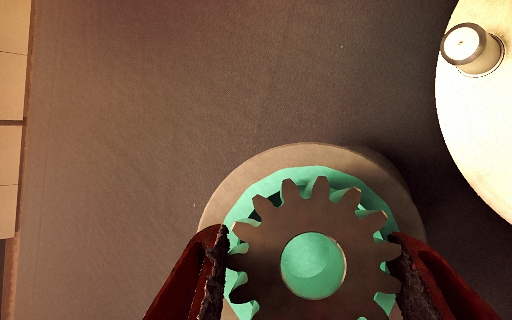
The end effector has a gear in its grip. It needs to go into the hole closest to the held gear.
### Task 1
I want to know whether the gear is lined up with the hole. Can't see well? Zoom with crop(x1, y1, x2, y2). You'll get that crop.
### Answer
crop(170, 20, 470, 320)
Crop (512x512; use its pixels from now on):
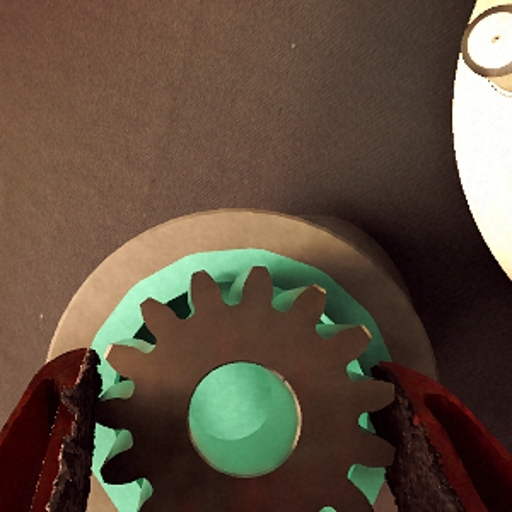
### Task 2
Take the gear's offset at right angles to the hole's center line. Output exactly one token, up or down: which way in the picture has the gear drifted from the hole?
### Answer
up
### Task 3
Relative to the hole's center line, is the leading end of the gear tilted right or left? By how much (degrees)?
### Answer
0°
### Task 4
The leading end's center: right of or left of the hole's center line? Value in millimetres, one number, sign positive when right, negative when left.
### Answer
-2
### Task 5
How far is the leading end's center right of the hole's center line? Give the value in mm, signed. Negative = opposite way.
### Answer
-2
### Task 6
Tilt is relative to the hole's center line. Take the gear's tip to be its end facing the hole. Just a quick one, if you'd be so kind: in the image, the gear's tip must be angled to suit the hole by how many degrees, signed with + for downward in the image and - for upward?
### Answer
-6°
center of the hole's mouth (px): (238, 408)
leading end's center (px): (228, 395)
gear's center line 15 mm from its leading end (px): (236, 407)
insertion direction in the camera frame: [0.06, 0.02, 1.00]
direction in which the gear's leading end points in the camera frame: [0.05, 0.13, 0.99]
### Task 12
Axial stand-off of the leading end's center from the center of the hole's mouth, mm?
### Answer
Can't tell exactly from nearly end-on: about 0 to 11 mm. A look from the side would settle it.
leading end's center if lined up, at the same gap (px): (241, 417)
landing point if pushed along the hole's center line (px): (226, 387)
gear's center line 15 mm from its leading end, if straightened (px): (236, 417)
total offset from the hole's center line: 4 mm
